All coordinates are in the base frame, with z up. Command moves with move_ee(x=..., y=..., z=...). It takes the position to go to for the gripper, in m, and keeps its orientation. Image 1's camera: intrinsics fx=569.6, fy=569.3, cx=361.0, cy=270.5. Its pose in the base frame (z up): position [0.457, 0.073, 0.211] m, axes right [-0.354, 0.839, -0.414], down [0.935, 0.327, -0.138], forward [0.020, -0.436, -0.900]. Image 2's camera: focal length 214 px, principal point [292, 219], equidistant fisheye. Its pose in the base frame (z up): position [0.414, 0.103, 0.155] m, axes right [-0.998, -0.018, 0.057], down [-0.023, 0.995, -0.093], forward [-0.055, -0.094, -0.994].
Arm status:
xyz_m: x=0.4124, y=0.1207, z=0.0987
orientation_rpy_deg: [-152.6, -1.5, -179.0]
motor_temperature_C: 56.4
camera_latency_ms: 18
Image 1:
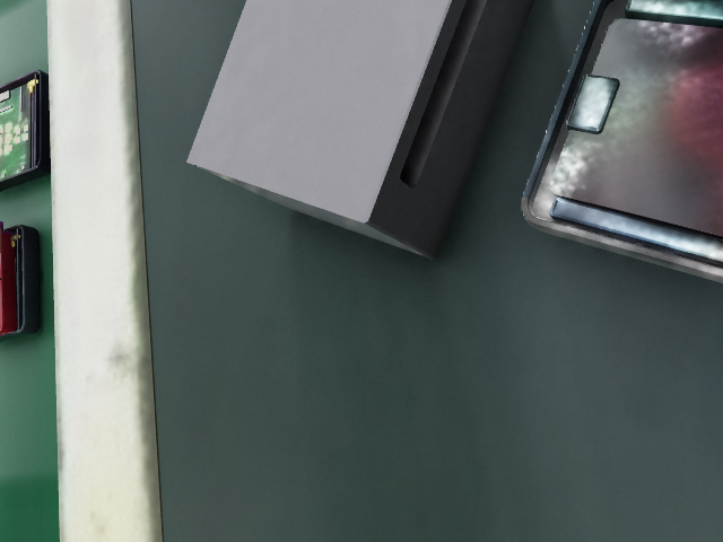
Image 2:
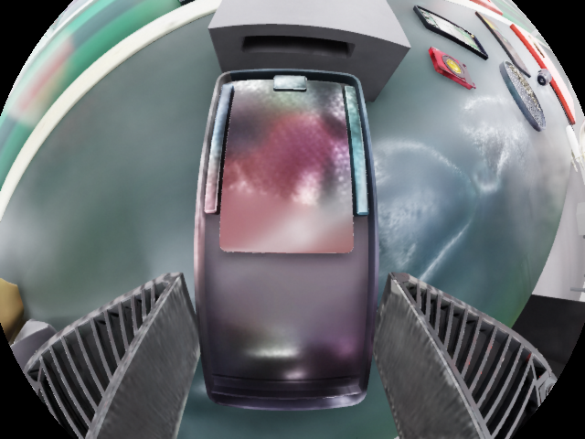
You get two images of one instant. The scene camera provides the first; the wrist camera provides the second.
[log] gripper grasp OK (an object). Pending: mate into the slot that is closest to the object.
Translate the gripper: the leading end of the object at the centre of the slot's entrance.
move_ee(x=0.4091, y=0.0917, z=0.0915)
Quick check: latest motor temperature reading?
56.4 C
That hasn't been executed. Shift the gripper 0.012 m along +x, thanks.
move_ee(x=0.4244, y=0.1207, z=0.0987)
